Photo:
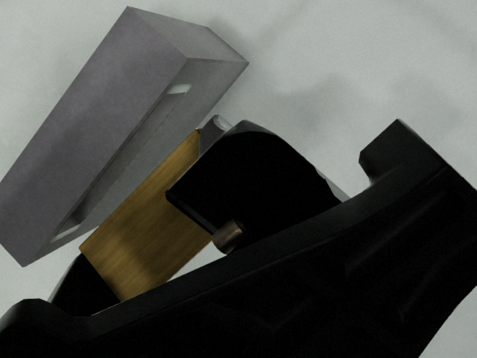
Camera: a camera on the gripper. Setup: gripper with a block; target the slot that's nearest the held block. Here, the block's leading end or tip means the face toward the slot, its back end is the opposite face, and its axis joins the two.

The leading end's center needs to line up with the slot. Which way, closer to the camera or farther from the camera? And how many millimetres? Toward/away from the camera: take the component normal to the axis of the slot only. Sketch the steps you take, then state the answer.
Leading end at (142, 187), slot at (119, 164)
Gap along the axis ≈ 10.3 mm
Pushed straight in, it lands at (120, 166)
Its miss has a component of 1.4 px farther from the camera
Scale that way ≈ 0.65 px/mm
Offset = 1.4 / 0.65 = 2.2 mm
=> Closer, 2.2 mm

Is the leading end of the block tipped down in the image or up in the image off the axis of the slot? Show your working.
Leading end at (142, 187)
20 mm back along its center line: (182, 234)
If it were straight, that would be at (187, 230)
The difference has a component of 5.9 px down in the image
At about 3.15 px/mm, that's 5.9 / 3.15 = 1.9 mm
Its back end leans asin(1.9 / 20) = 5° that way, so its leading end points up in the image
=> Up

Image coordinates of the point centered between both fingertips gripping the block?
(163, 205)

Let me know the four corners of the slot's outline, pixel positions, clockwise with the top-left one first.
(166, 94), (185, 92), (81, 223), (54, 237)

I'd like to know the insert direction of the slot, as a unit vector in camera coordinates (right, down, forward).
[-0.72, -0.66, 0.21]

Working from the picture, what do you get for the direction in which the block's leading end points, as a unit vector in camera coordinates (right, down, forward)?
[-0.65, -0.72, 0.22]

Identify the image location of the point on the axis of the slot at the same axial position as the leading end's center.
(142, 186)
